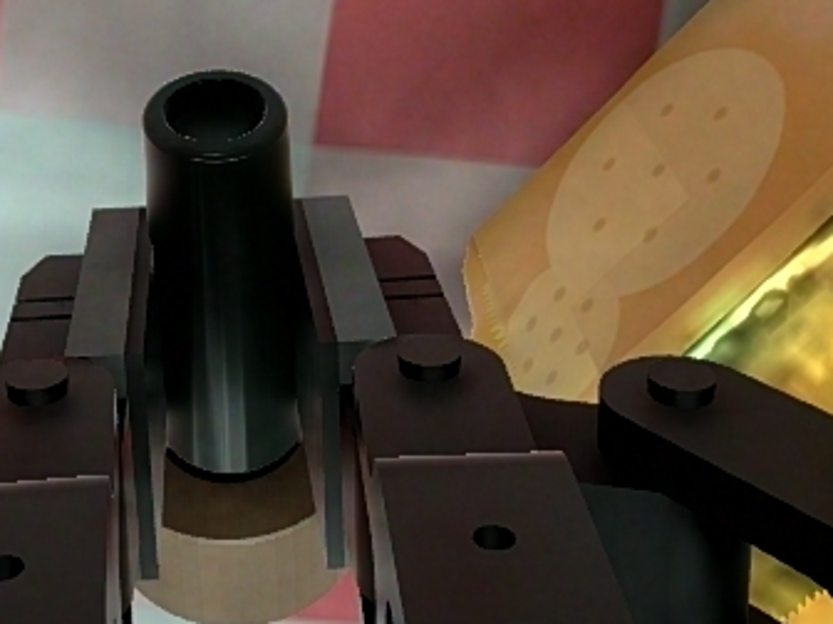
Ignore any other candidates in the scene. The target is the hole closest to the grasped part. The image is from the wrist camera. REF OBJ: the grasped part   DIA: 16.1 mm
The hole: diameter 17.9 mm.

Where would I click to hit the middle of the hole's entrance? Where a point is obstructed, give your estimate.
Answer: (230, 417)
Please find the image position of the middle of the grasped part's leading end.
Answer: (231, 416)
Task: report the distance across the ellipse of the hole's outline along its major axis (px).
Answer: 153 px
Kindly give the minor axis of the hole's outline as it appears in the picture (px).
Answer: 126 px
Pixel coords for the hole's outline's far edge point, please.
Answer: (226, 356)
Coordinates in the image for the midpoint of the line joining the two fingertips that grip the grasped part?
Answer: (227, 311)
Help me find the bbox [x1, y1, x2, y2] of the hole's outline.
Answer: [153, 356, 306, 483]
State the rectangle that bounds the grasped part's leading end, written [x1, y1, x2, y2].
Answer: [159, 362, 303, 475]
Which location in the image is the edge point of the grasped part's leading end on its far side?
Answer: (228, 362)
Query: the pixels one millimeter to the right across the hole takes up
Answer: 8.5
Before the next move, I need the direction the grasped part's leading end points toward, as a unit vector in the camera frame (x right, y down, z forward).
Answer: [0.04, 0.81, 0.59]
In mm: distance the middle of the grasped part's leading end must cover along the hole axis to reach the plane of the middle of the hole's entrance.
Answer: 6.4 mm
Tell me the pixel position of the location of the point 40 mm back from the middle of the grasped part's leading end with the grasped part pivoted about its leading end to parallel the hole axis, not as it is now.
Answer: (215, 160)
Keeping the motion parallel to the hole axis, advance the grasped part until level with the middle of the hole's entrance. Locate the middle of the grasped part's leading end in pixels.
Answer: (234, 450)
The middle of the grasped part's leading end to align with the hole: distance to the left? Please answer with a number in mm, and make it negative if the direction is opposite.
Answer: 0.2
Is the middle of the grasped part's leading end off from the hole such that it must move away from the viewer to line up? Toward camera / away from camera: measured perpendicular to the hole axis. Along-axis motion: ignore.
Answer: yes
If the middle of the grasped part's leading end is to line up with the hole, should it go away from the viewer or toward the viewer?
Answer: away
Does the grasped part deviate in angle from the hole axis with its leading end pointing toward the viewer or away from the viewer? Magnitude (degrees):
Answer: toward, 4°
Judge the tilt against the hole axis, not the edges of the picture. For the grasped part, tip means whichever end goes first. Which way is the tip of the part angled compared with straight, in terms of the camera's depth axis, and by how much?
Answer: Toward the camera, 4°
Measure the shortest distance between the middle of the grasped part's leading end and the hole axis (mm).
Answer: 4.6 mm
